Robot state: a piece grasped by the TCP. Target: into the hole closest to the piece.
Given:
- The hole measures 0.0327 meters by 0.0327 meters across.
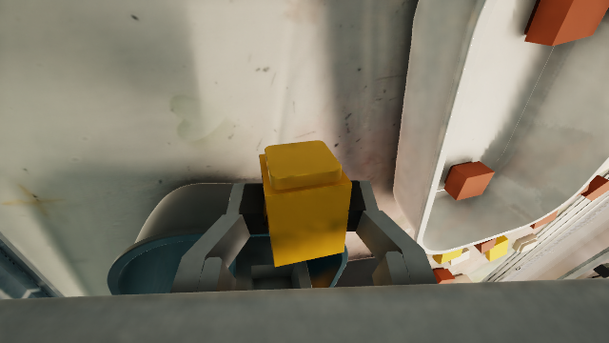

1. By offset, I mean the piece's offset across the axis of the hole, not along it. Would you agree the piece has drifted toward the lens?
Yes

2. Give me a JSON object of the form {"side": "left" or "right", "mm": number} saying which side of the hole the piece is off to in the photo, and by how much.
{"side": "right", "mm": 4}

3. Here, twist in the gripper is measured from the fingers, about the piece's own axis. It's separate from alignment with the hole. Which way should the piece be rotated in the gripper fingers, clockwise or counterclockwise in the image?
Clockwise

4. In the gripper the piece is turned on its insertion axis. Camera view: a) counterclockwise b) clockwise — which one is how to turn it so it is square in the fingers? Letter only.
b

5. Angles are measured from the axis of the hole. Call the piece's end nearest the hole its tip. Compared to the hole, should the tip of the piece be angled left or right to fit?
Left.
